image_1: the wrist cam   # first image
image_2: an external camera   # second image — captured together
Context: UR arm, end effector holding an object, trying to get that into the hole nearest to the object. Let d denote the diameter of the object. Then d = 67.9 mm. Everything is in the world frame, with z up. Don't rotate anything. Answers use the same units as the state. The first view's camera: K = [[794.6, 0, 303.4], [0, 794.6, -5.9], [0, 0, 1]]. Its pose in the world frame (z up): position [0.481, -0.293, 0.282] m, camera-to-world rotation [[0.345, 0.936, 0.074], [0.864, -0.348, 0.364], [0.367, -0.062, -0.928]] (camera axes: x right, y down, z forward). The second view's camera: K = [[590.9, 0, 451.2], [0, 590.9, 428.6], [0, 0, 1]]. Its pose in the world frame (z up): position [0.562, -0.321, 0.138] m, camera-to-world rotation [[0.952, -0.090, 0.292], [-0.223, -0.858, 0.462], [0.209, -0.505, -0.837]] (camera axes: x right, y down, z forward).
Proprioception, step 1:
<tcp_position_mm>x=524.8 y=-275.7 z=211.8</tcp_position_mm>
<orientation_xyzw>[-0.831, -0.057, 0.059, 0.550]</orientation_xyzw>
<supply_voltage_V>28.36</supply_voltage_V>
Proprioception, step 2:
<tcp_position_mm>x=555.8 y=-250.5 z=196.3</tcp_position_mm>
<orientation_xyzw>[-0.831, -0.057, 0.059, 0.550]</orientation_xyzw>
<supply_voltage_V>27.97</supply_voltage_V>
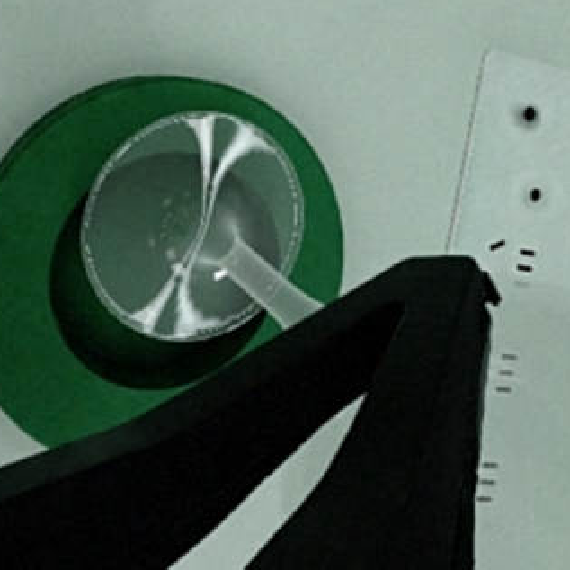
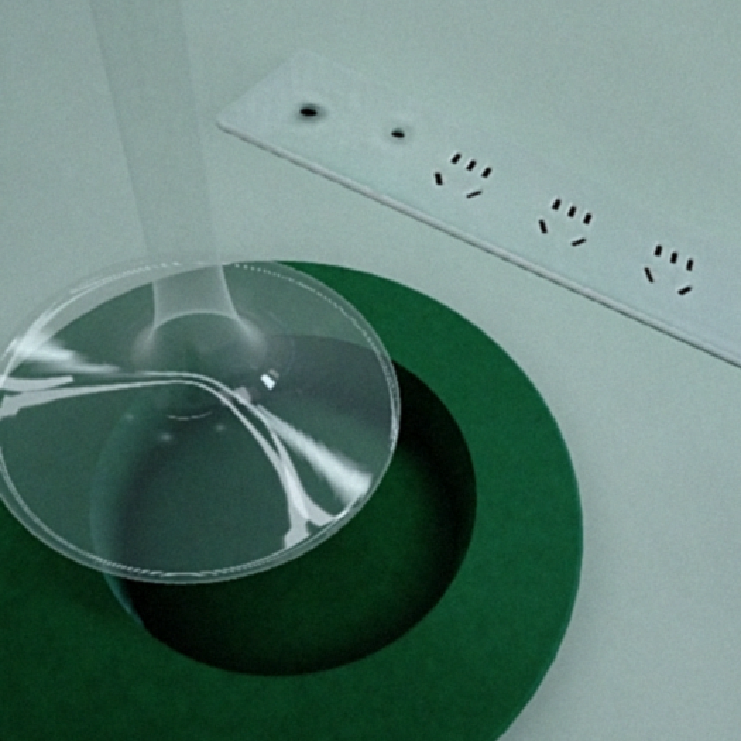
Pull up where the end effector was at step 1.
x=524.8 y=-275.7 z=211.8

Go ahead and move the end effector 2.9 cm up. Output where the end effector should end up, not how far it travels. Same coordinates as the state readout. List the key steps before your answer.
Now at x=555.8 y=-250.5 z=196.3
Move by x=0.0 y=0.0 z=29.0
x: 555.8 + 0.0 = 555.8
y: -250.5 + 0.0 = -250.5
z: 196.3 + 29.0 = 225.3
Answer: x=555.8 y=-250.5 z=225.3

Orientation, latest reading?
[-0.831, -0.057, 0.059, 0.550]
